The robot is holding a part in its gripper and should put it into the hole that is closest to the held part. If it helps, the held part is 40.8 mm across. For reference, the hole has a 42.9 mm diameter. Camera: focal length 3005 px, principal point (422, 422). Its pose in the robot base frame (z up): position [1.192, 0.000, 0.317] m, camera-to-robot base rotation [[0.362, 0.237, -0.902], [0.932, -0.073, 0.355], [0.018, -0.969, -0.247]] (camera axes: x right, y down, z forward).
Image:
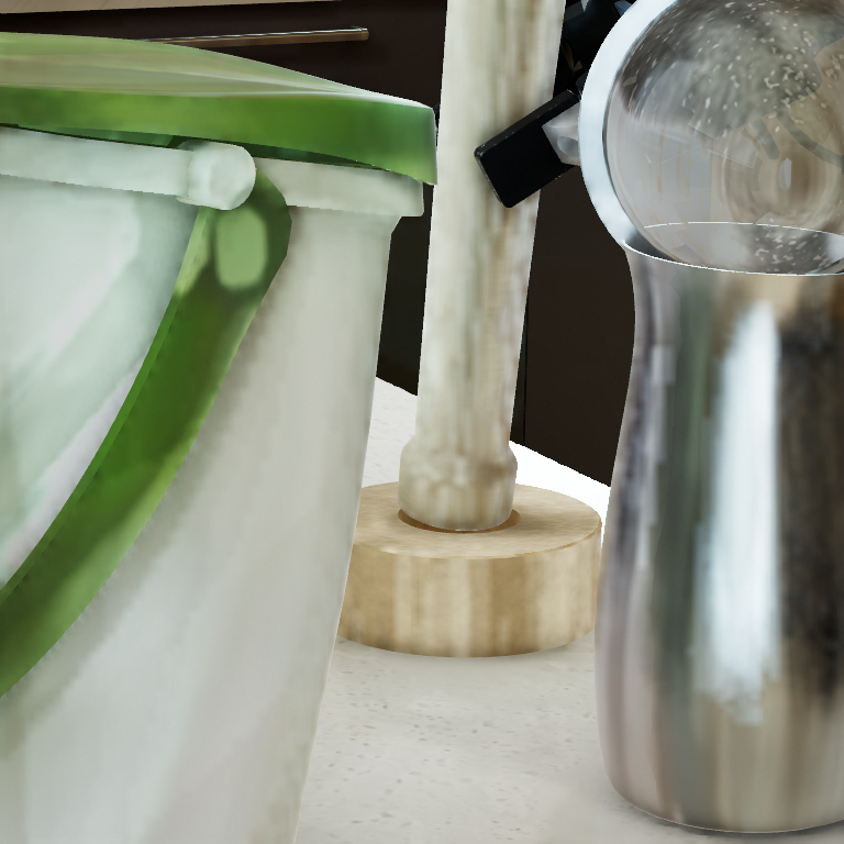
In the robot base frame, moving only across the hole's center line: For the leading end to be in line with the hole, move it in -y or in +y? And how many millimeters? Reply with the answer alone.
2 mm +y
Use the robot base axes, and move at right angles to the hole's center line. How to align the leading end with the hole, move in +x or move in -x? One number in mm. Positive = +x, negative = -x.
0
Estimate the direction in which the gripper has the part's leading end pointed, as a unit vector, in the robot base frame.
[-0.14, -0.02, -0.99]
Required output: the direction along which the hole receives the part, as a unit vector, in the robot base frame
[0.00, 0.00, -1.00]
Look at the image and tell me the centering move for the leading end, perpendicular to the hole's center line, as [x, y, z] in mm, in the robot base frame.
[-0.3, 2.1, 0.0]
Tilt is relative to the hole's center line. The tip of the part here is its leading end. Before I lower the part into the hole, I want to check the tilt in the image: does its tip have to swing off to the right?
Yes
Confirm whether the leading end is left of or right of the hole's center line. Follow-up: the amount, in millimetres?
2 mm left
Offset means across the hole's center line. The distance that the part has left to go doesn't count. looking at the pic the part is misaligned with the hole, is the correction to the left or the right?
to the right
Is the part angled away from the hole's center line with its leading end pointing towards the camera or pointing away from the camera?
away
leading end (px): (454, 508)
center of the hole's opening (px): (459, 515)
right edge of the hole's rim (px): (522, 517)
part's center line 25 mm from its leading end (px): (461, 440)
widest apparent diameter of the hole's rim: 123 px
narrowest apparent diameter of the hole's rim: 35 px
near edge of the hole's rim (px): (458, 533)
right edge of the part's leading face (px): (512, 514)
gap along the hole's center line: 3 mm
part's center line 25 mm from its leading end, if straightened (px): (455, 437)
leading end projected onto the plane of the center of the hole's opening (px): (453, 516)
